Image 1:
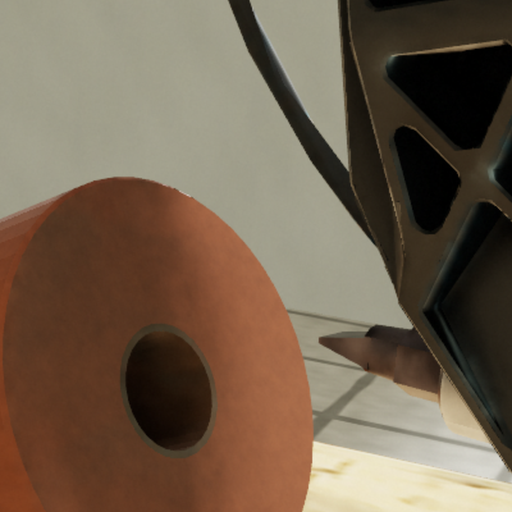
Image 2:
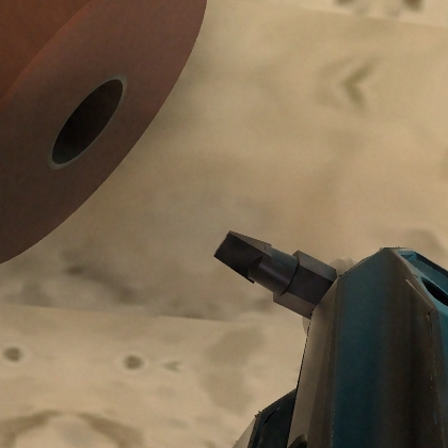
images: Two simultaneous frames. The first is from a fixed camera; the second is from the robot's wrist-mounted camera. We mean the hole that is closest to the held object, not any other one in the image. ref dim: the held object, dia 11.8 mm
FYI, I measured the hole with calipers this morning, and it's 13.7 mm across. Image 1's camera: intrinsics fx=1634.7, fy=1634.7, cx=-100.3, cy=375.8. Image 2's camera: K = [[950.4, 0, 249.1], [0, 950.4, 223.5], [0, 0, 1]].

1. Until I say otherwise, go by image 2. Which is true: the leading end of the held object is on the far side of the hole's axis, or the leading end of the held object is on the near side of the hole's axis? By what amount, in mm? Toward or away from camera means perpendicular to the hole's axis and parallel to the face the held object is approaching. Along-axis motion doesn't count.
0.6 mm to the near side
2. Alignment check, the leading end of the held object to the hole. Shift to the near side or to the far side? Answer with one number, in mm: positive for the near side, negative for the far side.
-0.6
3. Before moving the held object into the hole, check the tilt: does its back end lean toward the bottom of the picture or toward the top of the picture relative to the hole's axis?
Up
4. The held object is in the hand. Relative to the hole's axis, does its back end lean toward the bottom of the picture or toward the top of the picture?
Up
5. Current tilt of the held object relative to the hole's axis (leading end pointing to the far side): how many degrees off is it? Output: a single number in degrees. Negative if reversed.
-22
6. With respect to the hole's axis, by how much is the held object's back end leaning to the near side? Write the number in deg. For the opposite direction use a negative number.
-22
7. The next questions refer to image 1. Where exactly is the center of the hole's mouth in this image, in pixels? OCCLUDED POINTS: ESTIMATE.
(169, 390)
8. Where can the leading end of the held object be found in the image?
(330, 337)
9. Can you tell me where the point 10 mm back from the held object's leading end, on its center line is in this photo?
(418, 359)
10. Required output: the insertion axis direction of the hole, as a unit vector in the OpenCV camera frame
[-0.60, 0.19, 0.78]
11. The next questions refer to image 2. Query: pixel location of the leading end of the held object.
(221, 243)
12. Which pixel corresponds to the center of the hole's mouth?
(88, 122)
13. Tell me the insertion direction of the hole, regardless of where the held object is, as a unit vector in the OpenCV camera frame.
[-0.78, -0.61, 0.12]
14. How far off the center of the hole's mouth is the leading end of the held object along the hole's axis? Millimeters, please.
23.6 mm
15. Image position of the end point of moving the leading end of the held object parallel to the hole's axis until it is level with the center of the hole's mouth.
(79, 130)
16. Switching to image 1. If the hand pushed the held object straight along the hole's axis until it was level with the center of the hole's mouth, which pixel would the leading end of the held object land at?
(160, 381)
